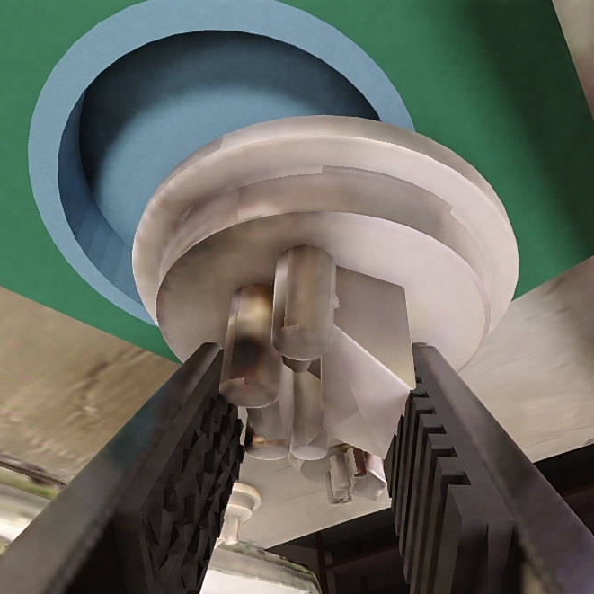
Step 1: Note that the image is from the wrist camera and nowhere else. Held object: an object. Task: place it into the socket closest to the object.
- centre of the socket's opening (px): [241, 226]
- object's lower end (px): [322, 291]
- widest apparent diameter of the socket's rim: 347 px
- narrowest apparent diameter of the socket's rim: 299 px
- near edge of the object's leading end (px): [325, 111]
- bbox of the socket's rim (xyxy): [57, 29, 400, 332]
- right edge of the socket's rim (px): [399, 215]
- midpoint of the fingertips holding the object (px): [317, 407]
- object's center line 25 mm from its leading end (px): [318, 410]
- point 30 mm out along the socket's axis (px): [241, 324]

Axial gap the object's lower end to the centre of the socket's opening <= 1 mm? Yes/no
no
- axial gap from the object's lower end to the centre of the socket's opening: 23.4 mm
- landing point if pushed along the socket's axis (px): [310, 219]
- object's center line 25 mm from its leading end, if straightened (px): [342, 402]

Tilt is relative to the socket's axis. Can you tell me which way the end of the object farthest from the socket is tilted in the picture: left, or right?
Left

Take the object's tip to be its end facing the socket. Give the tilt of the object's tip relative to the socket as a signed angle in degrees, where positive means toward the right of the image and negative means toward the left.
+8.4°

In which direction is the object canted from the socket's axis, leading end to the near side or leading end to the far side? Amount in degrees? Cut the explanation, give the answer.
near side, 5.0°

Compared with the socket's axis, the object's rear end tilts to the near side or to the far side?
far side
